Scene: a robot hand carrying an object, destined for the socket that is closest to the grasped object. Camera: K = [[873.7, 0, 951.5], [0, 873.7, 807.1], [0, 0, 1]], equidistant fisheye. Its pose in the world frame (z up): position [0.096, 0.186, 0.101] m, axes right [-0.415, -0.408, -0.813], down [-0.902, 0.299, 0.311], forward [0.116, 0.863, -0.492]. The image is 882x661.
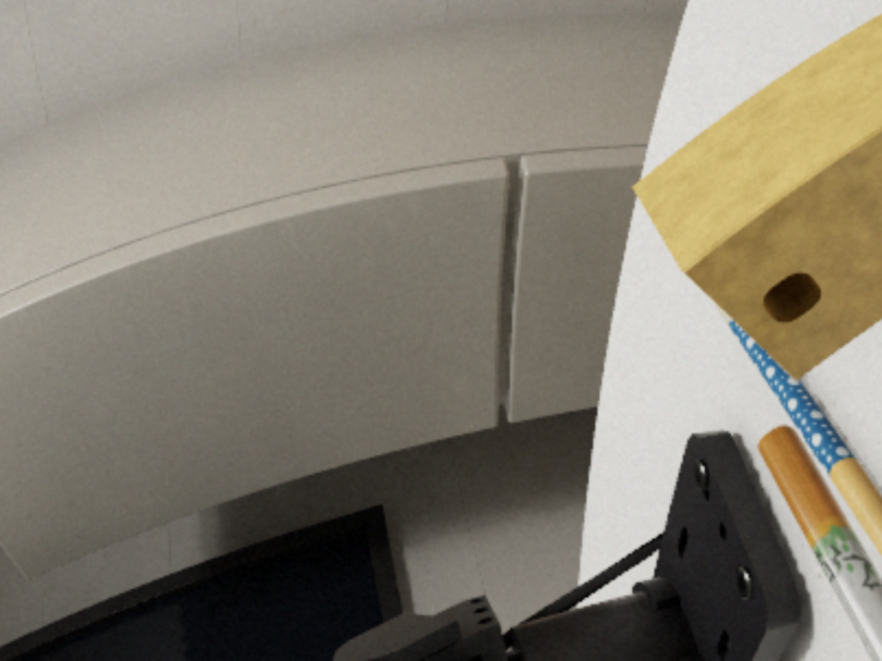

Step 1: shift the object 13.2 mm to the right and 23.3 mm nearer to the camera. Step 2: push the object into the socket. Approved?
Yes. It's already straight, so go ahead.

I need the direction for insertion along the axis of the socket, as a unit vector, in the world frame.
[0.99, 0.14, 0.00]

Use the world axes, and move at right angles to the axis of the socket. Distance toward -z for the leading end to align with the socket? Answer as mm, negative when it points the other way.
-2.9

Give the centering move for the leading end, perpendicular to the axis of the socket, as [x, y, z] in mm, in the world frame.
[3.7, -26.3, 2.9]
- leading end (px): (776, 439)
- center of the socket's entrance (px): (792, 298)
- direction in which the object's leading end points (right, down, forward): [-0.46, -0.86, 0.22]
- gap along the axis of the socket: 2.2 mm
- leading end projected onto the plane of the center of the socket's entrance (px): (771, 430)
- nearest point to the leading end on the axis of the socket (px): (798, 306)
